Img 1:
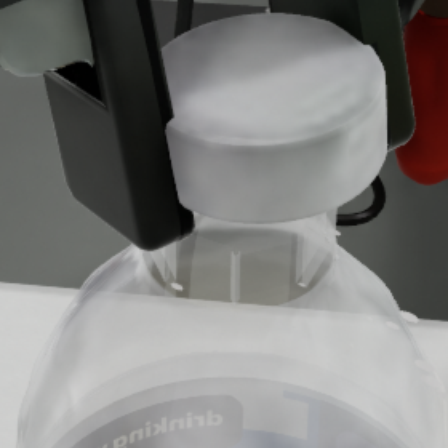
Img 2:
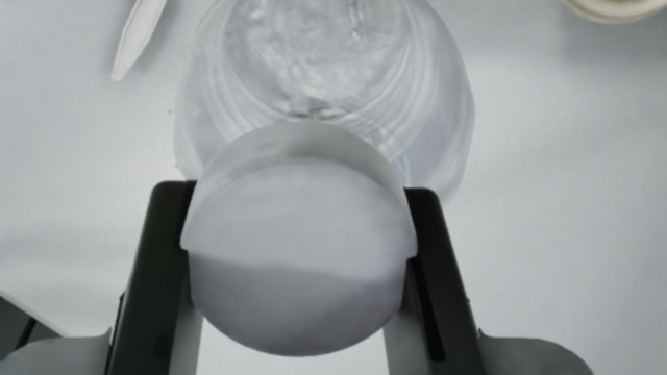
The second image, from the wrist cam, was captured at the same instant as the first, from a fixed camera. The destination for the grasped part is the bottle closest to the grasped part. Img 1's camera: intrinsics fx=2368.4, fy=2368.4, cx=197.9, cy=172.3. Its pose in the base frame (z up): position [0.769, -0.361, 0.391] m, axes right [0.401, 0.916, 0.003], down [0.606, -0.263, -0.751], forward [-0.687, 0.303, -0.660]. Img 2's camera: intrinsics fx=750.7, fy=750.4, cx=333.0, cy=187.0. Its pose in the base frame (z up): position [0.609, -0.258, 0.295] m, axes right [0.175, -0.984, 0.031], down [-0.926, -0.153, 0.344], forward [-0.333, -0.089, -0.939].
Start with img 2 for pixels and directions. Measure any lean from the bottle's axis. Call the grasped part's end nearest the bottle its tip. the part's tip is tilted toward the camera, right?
yes
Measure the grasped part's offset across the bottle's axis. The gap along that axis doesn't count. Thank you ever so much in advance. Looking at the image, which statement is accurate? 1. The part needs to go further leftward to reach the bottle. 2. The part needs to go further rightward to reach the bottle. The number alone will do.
2
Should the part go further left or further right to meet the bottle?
right
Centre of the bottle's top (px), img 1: x=237, y=189
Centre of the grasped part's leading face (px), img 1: x=267, y=155
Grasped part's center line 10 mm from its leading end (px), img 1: x=262, y=88
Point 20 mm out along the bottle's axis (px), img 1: x=239, y=62
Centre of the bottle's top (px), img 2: x=331, y=208
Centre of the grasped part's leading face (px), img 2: x=299, y=218
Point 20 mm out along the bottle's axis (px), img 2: x=336, y=272
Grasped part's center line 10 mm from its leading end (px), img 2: x=299, y=257
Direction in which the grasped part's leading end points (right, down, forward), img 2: [-0.04, -0.45, 0.89]
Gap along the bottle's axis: 0.34 cm
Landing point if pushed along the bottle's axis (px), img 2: x=300, y=209
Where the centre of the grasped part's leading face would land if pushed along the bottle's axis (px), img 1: x=266, y=176
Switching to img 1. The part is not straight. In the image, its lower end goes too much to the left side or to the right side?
right
